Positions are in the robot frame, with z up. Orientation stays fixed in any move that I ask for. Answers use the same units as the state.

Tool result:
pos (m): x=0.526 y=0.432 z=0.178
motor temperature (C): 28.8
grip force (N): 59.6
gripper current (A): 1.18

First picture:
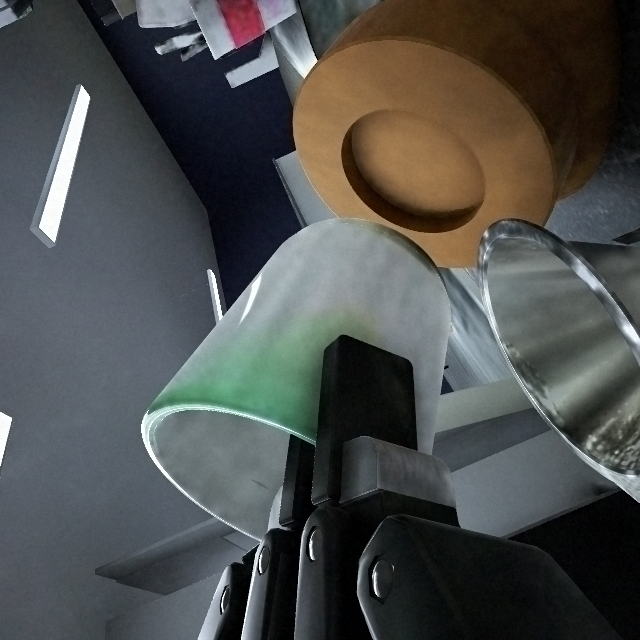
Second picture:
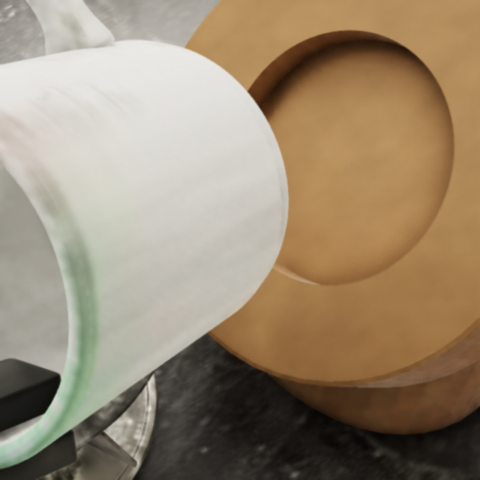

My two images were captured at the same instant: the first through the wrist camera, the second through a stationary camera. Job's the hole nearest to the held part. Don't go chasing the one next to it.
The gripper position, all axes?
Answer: x=0.526 y=0.432 z=0.178
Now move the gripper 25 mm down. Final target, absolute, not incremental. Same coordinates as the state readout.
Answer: x=0.526 y=0.432 z=0.153
